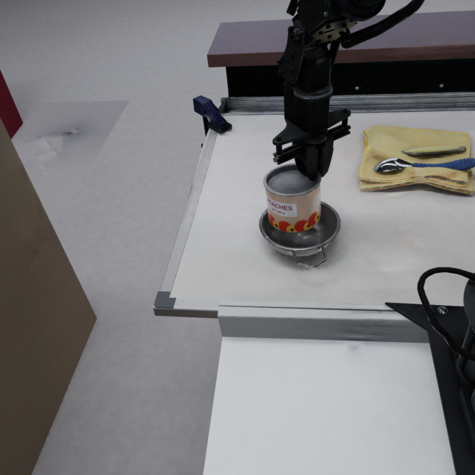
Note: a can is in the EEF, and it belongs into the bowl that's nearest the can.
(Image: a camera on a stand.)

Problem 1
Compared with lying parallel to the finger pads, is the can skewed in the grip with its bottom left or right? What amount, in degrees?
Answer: 0°

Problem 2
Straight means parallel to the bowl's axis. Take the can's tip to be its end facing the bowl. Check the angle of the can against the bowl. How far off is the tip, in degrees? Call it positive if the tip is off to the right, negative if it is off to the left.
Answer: +2°

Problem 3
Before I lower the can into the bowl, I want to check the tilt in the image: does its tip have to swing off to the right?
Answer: No

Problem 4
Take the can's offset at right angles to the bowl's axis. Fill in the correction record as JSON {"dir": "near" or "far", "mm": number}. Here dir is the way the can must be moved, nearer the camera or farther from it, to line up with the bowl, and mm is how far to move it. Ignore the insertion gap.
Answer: {"dir": "near", "mm": 6.9}

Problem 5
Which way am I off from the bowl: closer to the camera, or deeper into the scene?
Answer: Deeper into the scene.

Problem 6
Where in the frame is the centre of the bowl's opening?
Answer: (299, 222)

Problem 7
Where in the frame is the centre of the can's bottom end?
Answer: (294, 216)

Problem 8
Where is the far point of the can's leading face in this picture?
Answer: (294, 200)

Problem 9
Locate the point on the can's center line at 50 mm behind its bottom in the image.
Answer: (292, 182)

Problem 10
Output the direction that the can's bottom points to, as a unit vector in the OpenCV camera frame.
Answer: [0.13, 0.75, 0.65]

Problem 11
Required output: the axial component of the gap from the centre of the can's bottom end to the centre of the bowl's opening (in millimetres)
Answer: 3.6 mm

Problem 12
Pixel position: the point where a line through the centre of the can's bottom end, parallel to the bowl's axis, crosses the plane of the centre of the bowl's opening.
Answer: (294, 218)

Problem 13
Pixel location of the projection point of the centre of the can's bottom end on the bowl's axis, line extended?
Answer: (299, 219)
